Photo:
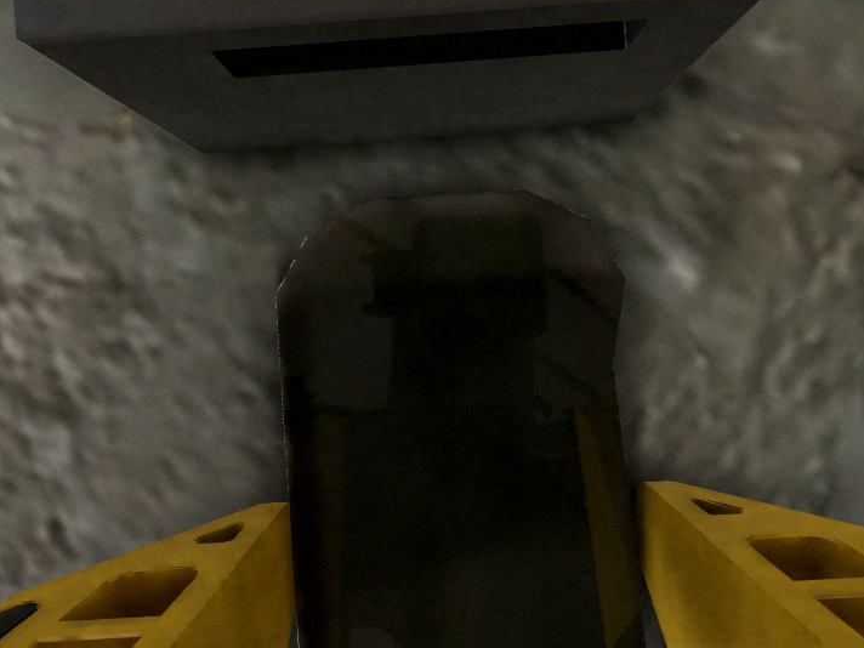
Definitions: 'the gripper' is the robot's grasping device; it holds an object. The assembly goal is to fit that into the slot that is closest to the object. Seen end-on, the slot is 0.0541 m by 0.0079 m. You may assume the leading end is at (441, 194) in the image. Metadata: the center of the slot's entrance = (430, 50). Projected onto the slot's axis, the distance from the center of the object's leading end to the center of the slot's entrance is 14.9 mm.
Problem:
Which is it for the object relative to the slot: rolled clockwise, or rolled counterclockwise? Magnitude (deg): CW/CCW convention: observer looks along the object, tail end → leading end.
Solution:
Counterclockwise, 1 degree
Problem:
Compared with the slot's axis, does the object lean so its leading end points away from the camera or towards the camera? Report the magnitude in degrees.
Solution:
Towards, 2 degrees
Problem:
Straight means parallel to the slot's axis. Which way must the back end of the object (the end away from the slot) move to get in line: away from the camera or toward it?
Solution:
Toward it
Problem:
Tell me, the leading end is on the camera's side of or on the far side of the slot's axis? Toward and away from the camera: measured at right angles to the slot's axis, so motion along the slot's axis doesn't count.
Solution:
Far side
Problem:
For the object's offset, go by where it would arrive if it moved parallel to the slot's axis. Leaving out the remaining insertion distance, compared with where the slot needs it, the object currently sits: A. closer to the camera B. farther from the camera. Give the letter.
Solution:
B
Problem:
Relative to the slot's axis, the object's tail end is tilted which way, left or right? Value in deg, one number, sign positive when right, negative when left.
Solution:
0
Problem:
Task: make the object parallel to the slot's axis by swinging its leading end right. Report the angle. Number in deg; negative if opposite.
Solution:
0
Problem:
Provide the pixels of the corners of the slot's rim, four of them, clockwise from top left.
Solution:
(210, 51), (649, 18), (627, 49), (235, 78)
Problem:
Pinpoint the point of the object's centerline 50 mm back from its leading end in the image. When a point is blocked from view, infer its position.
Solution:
(465, 491)
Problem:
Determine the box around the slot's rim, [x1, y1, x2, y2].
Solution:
[210, 18, 649, 78]
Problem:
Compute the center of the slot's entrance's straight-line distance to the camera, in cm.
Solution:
7.7 cm
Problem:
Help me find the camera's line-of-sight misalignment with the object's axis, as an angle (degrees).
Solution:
80 degrees
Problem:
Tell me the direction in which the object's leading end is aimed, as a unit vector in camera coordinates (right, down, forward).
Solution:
[-0.08, -1.00, -0.02]
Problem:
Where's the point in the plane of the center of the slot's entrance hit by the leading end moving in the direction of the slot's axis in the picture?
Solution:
(435, 104)
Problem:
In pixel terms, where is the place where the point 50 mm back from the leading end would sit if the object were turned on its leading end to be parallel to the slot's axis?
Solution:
(465, 494)
